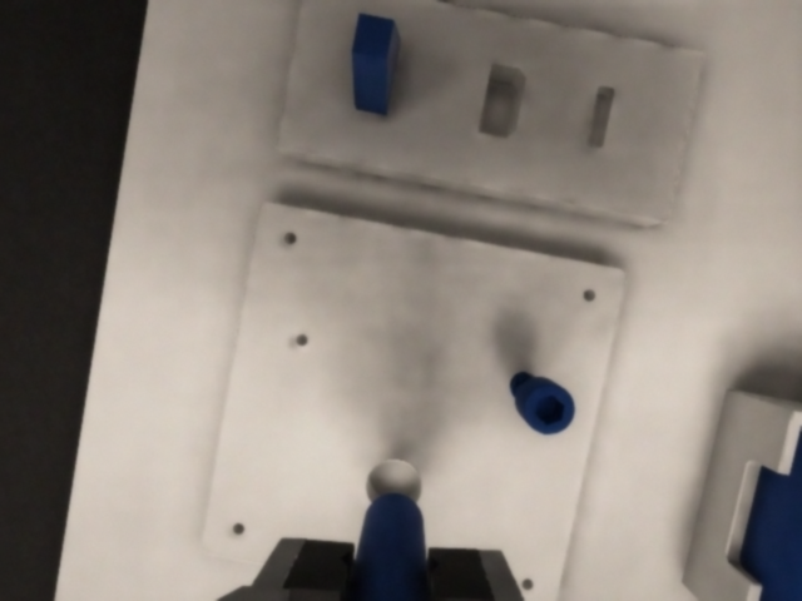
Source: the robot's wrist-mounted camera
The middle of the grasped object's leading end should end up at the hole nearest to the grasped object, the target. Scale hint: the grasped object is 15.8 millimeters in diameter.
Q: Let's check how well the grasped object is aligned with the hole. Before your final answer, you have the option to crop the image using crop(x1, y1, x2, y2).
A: crop(280, 361, 520, 601)
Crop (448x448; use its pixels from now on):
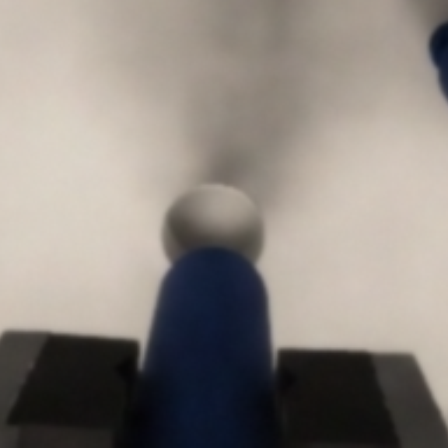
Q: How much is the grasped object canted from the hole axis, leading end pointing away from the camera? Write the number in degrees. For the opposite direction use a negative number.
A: 7
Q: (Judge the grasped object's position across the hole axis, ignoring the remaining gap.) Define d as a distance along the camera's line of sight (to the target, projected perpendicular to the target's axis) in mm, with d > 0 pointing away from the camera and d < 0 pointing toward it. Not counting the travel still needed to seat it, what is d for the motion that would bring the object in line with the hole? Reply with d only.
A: -2
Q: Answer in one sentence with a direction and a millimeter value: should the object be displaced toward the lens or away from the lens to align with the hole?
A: It should be displaced 2 mm toward the lens.
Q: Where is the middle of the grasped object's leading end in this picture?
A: [212, 302]
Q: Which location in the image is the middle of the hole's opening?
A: [213, 235]
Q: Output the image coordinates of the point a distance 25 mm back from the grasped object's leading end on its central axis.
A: [204, 425]
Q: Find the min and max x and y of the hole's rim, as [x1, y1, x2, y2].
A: [161, 184, 264, 285]
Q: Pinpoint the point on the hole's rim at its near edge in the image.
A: [215, 184]
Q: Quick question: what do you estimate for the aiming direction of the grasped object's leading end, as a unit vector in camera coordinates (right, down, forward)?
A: [0.02, 0.08, 1.00]
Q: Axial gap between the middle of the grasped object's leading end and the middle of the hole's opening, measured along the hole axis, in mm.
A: 14 mm
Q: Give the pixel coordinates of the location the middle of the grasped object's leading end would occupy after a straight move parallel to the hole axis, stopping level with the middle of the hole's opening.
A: [215, 248]
